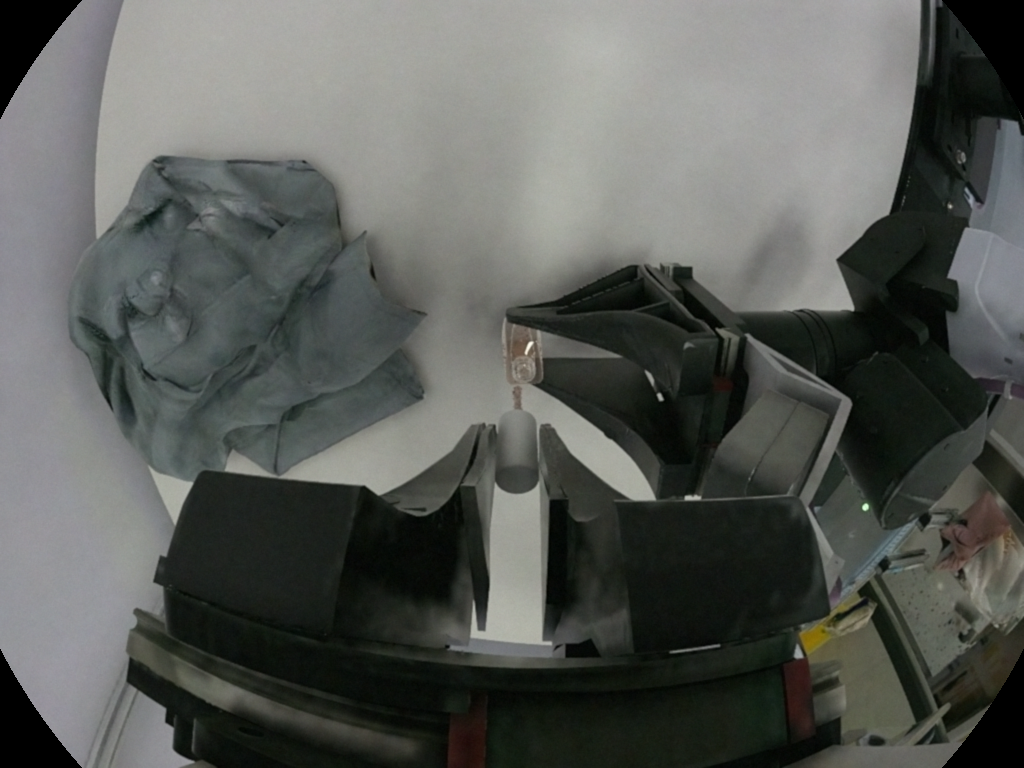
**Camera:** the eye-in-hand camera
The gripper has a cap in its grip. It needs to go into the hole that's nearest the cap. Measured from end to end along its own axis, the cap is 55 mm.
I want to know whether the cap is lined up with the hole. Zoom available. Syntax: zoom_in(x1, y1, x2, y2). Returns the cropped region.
zoom_in(470, 340, 570, 440)
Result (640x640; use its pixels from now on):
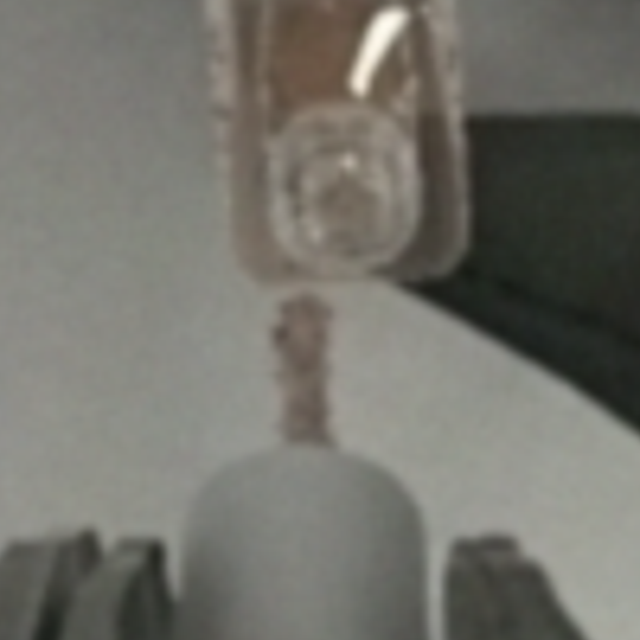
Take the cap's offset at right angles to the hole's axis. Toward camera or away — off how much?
4.1 mm toward the camera.
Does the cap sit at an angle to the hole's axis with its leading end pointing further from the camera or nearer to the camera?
nearer
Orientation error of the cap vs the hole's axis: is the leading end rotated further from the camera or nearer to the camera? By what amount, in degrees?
3.5° nearer
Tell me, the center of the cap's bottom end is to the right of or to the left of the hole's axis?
left
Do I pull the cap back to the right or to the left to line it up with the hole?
right
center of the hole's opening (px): [344, 216]
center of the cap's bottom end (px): [304, 311]
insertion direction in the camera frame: [0.01, -0.50, 0.87]
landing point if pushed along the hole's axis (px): [304, 169]
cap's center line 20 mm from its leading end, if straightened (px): [303, 477]
